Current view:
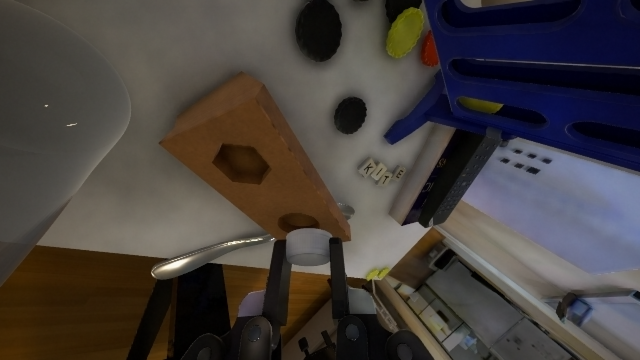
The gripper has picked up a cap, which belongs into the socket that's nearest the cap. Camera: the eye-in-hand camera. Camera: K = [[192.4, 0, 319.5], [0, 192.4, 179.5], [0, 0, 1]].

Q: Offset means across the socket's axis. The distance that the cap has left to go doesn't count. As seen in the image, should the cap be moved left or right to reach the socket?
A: Left

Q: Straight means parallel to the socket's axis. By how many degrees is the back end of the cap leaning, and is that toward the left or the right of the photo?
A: 4°, toward the right.

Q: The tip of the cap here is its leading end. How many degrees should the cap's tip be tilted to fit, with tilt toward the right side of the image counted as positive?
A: 4°

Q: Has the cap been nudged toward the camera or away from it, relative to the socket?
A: Toward it

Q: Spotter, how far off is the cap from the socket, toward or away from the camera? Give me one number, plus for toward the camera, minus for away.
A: +13 mm

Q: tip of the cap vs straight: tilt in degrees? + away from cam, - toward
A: -4°

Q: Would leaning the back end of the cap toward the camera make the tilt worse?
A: No

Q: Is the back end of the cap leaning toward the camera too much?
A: No
